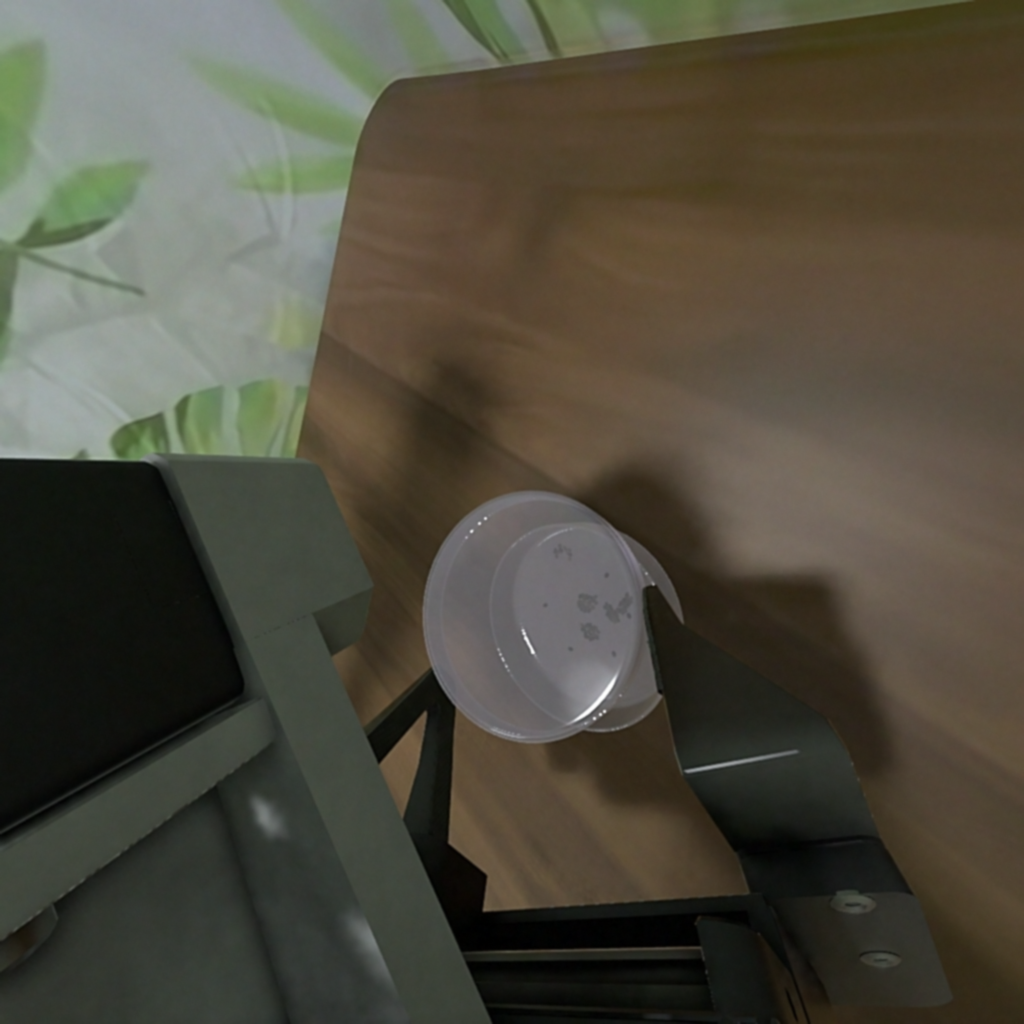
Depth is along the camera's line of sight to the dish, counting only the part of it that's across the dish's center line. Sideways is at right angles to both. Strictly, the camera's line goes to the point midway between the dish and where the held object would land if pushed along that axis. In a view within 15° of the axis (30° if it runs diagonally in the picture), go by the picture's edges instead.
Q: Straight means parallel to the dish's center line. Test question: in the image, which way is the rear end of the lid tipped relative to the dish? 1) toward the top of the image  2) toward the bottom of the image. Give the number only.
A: 1

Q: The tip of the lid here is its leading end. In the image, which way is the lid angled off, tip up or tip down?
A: Tip down

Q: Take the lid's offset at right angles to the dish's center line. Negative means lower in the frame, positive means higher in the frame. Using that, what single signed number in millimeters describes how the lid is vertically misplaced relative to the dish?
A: +13.2 mm

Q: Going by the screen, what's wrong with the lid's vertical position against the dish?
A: It's high

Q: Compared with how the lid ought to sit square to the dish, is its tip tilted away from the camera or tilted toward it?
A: Away from the camera

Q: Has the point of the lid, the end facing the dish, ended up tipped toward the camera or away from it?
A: Away from it
